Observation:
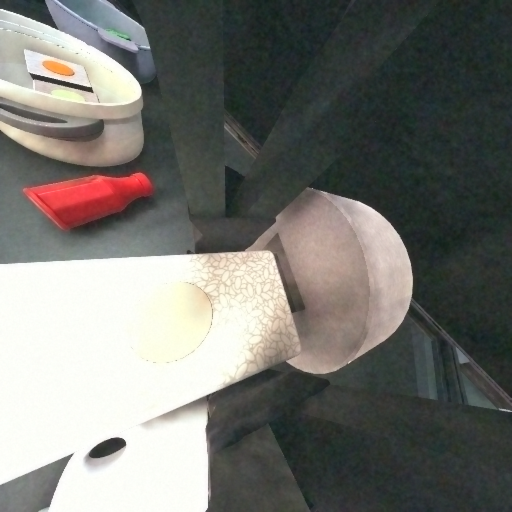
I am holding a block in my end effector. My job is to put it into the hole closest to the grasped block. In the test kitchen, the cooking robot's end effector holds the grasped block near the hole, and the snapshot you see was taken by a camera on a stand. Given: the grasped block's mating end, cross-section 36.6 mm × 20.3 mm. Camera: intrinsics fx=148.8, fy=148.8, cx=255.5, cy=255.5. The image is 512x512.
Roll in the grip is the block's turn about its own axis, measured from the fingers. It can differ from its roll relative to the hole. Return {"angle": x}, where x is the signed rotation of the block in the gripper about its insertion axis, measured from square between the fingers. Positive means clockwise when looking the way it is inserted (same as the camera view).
{"angle": 2}
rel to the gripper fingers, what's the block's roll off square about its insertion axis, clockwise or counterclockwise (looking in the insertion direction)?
clockwise
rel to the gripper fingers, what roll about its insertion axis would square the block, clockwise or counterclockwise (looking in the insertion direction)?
counterclockwise
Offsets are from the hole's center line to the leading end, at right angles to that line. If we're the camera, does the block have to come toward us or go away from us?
away from us
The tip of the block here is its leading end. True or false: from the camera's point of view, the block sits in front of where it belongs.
True
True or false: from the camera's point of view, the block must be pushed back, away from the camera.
True
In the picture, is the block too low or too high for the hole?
It's too low in the picture.
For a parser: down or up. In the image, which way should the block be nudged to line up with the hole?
up
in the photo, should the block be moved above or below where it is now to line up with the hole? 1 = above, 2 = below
1
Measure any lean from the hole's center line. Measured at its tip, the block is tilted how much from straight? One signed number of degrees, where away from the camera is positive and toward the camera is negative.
-5°
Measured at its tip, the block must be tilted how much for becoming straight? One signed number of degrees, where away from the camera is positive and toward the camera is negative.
+5°
